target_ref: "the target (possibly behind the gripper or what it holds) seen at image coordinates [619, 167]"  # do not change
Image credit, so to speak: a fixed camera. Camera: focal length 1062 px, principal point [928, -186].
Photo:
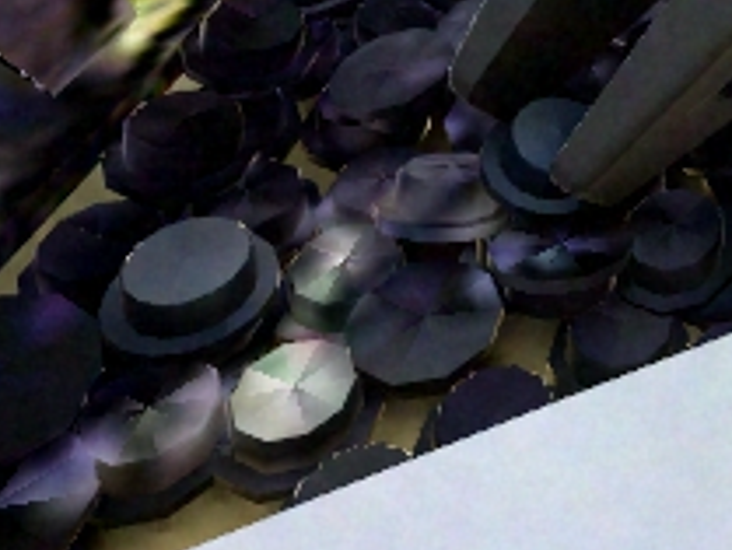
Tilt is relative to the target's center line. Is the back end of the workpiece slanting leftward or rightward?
It slants rightward.
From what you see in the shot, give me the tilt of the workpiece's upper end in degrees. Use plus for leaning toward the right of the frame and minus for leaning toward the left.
13.7°
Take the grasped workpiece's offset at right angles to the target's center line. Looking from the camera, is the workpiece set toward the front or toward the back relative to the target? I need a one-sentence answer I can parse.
It is set toward the front.
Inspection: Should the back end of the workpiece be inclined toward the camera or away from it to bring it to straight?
The back end should be inclined 4.8° away from the camera.
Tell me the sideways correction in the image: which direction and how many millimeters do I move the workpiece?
Right, 7.3 mm
